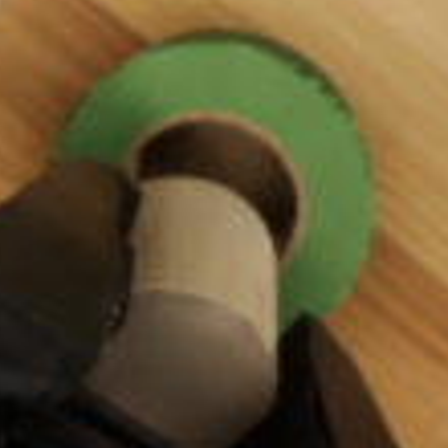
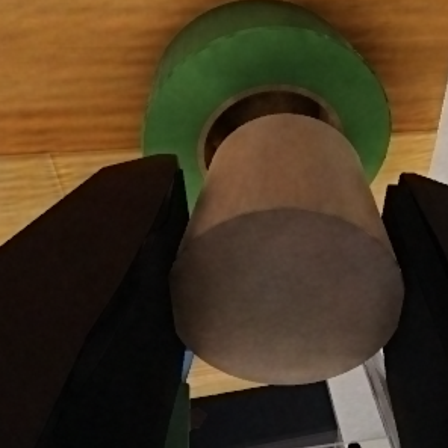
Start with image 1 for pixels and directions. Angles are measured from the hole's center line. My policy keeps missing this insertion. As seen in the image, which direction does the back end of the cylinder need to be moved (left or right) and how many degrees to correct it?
Left, 7.4 degrees
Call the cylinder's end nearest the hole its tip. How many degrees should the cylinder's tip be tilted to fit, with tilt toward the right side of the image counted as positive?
7.4°
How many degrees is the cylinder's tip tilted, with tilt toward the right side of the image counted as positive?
-7.4°
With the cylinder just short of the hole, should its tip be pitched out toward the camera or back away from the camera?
Back away from the camera
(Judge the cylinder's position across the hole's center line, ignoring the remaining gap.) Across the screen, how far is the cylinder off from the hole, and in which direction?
1.0 mm to the left
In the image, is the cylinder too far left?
Yes
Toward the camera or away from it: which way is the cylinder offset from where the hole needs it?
Away
